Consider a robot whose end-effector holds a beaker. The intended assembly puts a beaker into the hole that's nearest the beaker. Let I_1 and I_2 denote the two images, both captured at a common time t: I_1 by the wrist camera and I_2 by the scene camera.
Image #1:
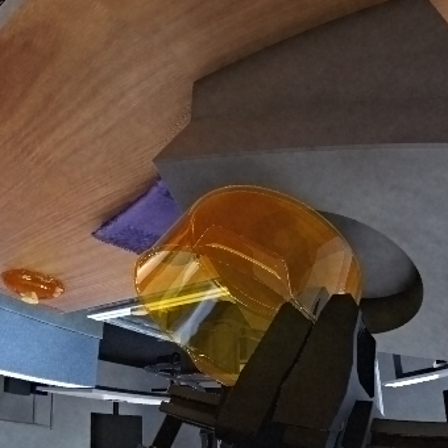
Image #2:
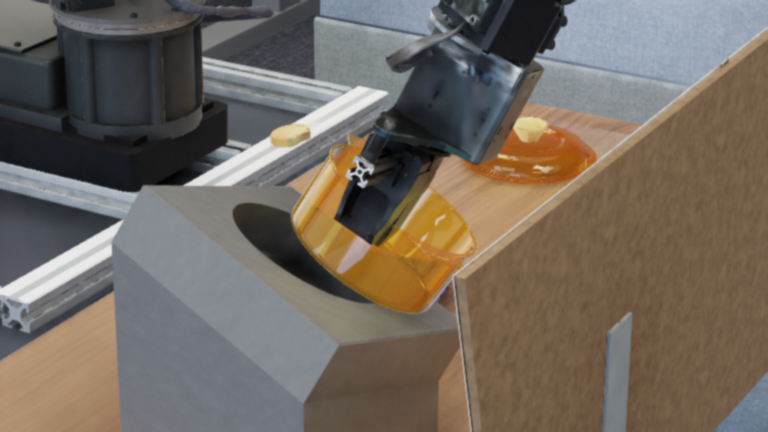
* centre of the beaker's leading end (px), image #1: (270,263)
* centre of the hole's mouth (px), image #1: (327,282)
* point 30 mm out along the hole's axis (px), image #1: (304,341)
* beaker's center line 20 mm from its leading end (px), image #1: (249,297)
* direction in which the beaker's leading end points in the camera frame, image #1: [0.45, -0.62, 0.64]
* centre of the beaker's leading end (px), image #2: (359,261)
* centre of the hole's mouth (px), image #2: (309,252)
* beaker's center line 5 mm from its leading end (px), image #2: (365,253)
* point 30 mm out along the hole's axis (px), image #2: (340,200)
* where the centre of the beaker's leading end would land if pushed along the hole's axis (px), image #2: (354,269)
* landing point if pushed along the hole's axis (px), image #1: (274,254)
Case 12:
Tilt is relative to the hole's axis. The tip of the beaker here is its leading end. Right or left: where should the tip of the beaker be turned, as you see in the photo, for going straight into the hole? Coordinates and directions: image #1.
left
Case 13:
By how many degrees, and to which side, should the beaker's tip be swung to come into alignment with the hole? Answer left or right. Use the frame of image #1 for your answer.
2.4 degrees, left
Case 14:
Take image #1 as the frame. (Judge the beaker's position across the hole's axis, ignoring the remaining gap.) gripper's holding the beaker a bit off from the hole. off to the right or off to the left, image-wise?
to the left
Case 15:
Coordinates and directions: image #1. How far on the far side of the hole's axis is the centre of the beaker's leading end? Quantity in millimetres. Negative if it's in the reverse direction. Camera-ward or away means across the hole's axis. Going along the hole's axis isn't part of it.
-2.8
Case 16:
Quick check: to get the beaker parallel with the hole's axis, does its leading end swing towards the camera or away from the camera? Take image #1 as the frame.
towards
